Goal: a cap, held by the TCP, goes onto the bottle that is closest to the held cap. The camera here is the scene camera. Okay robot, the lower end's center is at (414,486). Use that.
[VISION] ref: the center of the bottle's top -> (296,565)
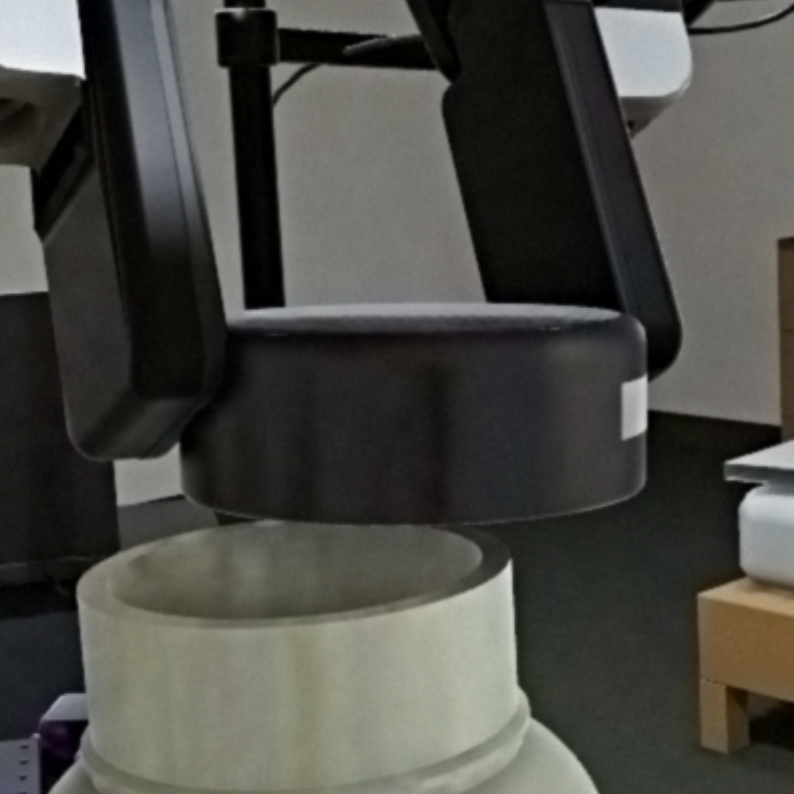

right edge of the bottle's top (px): (512,549)
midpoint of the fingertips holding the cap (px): (395,428)
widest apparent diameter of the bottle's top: 436 px
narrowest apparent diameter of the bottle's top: 108 px
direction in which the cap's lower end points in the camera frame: [0.01, 0.99, 0.12]
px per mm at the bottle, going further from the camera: 3.0
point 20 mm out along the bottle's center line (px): (279,327)
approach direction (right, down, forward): [0.05, 0.98, 0.18]
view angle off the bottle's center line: 76°
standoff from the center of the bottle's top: 4.9 mm
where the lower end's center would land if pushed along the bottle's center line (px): (418,540)
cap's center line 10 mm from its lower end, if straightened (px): (408,371)

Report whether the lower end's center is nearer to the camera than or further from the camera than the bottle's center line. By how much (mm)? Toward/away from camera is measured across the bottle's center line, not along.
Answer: further, 5.5 mm

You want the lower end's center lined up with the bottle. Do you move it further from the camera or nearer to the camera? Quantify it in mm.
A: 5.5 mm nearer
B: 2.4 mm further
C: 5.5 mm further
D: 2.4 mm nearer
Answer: A

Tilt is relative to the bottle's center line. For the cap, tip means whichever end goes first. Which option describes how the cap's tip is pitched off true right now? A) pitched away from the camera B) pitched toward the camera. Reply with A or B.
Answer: B

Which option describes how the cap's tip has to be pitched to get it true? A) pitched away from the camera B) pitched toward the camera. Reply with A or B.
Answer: A

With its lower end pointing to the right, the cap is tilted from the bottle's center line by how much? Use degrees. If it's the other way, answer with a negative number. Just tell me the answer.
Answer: -3

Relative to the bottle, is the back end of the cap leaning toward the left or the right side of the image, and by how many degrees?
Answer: Toward the right side, 3 degrees
